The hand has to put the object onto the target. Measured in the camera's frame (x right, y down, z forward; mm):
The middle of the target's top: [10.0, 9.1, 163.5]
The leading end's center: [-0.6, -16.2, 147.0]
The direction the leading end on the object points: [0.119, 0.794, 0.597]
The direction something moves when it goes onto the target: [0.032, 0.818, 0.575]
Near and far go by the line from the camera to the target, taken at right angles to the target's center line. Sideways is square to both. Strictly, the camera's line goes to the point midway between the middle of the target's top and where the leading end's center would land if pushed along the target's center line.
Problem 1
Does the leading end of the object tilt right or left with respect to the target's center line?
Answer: right
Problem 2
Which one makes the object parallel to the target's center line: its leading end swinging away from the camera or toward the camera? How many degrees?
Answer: 1.9° toward
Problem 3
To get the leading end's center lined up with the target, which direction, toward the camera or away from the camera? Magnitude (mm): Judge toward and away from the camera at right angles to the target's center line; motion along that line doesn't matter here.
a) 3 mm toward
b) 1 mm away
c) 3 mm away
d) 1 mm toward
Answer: d
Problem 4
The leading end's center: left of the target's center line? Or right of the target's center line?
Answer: left
